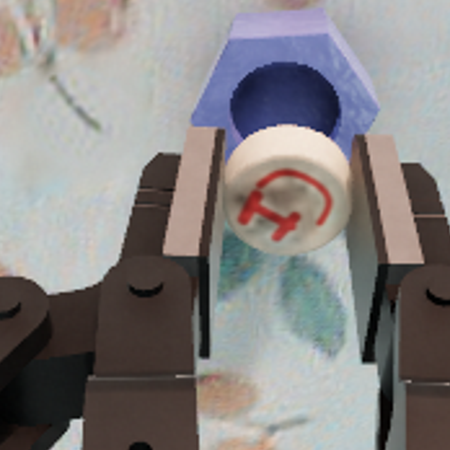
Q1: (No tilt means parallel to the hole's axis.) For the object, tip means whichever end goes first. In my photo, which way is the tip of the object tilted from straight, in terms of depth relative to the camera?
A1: Toward the camera

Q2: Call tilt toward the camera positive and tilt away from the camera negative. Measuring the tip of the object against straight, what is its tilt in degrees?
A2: +9°
